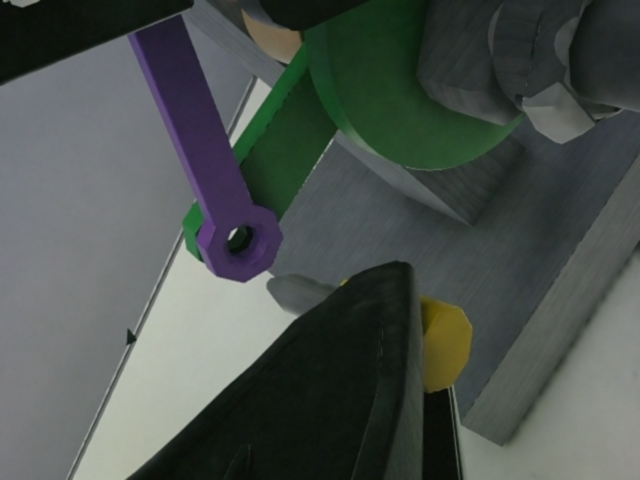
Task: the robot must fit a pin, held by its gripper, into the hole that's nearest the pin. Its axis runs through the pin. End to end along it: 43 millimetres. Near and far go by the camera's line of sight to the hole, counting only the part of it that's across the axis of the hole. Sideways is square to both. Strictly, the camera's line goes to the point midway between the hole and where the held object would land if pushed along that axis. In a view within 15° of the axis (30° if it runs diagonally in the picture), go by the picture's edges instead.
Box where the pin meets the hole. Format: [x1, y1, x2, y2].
[110, 150, 360, 400]
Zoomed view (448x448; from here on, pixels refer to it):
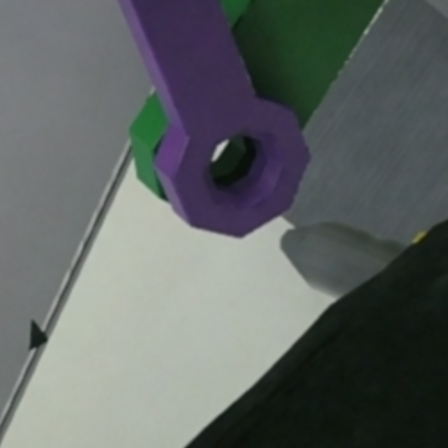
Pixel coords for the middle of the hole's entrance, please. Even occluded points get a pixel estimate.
(243, 168)
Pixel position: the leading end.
(288, 240)
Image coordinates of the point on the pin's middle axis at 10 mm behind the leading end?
(349, 264)
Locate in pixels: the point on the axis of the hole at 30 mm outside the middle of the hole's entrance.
(369, 261)
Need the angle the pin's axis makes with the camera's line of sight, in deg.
42
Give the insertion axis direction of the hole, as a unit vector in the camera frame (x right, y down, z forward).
[-0.53, -0.33, 0.78]
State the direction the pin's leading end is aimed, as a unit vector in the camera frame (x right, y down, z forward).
[-0.67, -0.20, 0.72]
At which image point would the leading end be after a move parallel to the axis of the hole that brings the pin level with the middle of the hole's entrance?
(196, 168)
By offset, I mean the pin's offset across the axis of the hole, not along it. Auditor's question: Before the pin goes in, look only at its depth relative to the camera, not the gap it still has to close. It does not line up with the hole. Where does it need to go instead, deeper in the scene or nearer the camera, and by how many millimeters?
Deeper in the scene, 5 mm
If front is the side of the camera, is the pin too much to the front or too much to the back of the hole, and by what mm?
Too much to the front, 5 mm.
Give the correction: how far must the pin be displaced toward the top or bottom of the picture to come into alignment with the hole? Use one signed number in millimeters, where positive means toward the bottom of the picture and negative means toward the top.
-3 mm
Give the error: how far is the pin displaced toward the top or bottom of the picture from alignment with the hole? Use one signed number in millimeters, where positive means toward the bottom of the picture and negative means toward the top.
+3 mm
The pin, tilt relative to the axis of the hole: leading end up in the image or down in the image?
down
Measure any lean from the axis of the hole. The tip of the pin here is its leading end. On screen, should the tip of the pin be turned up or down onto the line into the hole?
up
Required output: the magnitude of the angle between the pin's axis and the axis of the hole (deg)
12
